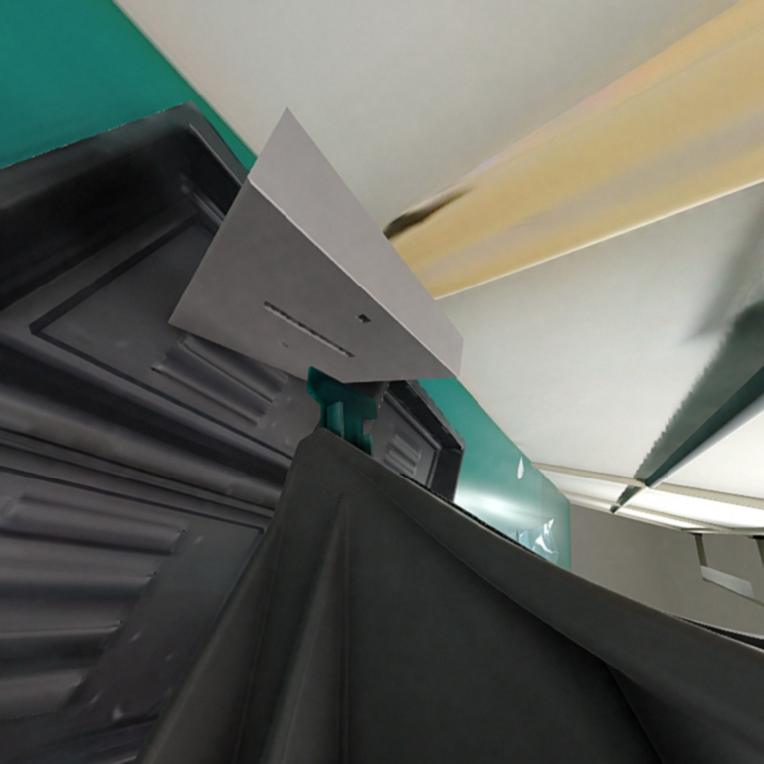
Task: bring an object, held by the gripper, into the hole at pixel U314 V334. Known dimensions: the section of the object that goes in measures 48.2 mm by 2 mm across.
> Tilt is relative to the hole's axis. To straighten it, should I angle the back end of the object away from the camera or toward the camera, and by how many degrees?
Away from the camera, 18 degrees
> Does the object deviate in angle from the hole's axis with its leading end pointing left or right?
Left
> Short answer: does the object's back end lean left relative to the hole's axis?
No
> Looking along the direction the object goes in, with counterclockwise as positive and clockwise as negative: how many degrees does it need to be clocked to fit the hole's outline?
4°
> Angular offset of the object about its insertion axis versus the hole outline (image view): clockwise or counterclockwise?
clockwise
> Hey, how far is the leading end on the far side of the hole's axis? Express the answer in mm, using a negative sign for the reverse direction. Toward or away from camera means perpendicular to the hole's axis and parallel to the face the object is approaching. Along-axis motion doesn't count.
+2.3
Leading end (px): (346, 385)
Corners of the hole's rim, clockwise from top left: (259, 305), (265, 301), (356, 356), (348, 357)
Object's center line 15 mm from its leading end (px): (347, 412)
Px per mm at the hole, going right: 2.1
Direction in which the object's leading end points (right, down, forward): [-0.10, -0.86, 0.49]
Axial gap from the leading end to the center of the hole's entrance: 20.3 mm
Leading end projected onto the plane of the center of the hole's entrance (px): (356, 350)
